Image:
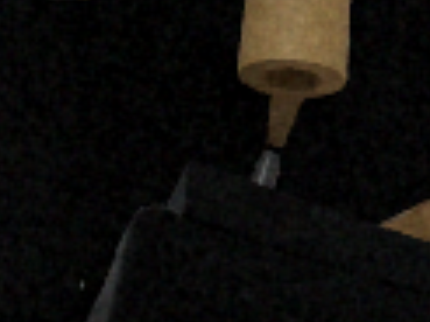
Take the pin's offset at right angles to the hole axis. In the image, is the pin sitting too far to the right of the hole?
No
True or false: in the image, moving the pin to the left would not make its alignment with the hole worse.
False
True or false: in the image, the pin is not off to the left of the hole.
False
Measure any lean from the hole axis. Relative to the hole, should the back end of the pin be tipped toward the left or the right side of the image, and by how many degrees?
Toward the right side, 12 degrees
